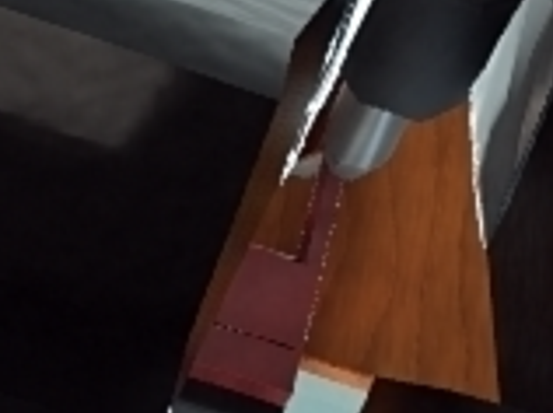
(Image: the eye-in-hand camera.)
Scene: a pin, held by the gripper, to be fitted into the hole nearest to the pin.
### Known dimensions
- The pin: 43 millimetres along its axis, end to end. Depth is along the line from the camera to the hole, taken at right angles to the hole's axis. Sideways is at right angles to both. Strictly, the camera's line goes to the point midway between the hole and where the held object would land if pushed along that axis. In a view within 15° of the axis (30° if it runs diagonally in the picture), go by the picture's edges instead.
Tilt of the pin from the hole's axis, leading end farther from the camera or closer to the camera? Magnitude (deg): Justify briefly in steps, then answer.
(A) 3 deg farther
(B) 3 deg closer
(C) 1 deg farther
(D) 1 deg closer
If it were straight, the pin would be seen about 32° from end-on
It's seen about 35° from end-on
Its back end leans 35 - 32 = 3° farther from the camera, so its leading end points closer to the camera
Answer: B

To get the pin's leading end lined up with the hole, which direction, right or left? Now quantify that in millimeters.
left, 7.1 mm

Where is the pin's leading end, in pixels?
x=346, y=160

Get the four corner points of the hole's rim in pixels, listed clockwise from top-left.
x=270, y=61, x=344, y=85, x=301, y=258, x=219, y=232

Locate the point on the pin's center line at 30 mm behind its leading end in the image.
x=423, y=7

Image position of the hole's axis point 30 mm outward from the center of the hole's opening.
x=342, y=21

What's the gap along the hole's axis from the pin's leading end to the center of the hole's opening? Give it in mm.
9.1 mm

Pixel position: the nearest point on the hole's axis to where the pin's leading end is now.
x=301, y=117

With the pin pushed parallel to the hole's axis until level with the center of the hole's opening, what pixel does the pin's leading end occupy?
x=329, y=196

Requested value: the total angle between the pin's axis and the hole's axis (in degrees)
4 deg
